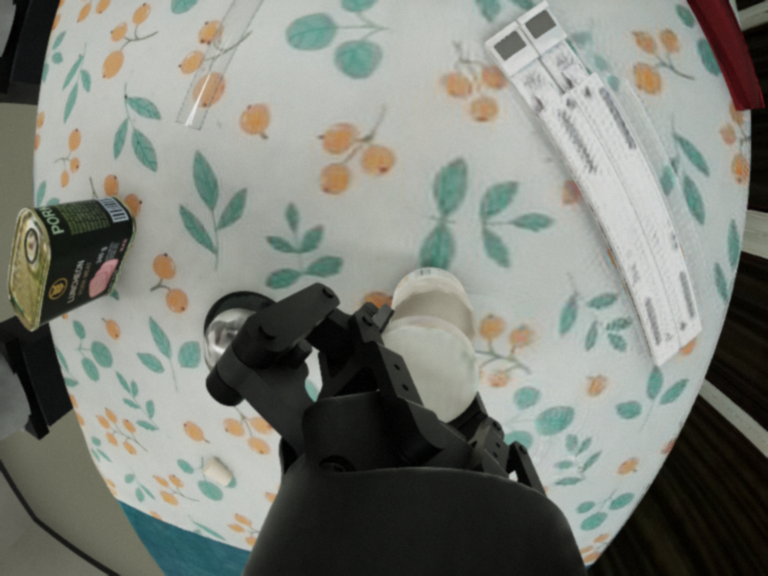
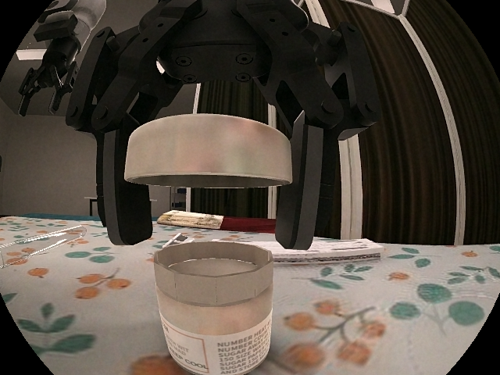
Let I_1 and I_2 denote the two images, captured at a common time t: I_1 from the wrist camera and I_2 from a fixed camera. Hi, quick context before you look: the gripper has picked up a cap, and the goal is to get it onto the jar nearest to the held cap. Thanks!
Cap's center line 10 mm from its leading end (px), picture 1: (419, 379)
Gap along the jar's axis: 27.2 mm
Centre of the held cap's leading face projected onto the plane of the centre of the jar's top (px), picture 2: (208, 262)
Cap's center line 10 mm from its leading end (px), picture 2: (209, 154)
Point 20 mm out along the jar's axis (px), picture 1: (435, 346)
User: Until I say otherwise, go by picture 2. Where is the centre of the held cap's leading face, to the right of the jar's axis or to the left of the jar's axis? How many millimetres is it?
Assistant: Left, 1.7 mm
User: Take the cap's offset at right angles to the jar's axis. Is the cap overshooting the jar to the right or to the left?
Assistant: left
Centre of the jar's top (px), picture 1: (433, 330)
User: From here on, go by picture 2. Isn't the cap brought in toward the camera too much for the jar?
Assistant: Yes
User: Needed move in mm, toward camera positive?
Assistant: -11.3 mm
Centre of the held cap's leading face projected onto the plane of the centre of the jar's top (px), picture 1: (418, 344)
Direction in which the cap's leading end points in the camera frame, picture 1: [0.09, -0.28, 0.96]
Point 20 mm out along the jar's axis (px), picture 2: (212, 204)
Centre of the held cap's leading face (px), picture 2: (208, 183)
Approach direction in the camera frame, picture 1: [0.08, -0.27, 0.96]
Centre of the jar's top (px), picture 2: (213, 253)
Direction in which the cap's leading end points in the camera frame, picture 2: [0.00, 1.00, -0.06]
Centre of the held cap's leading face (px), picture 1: (419, 368)
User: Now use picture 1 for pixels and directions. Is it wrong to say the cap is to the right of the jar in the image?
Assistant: Yes
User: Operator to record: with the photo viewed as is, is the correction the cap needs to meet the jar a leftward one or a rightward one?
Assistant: Rightward
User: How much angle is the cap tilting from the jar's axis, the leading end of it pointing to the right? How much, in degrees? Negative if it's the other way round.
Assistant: +1
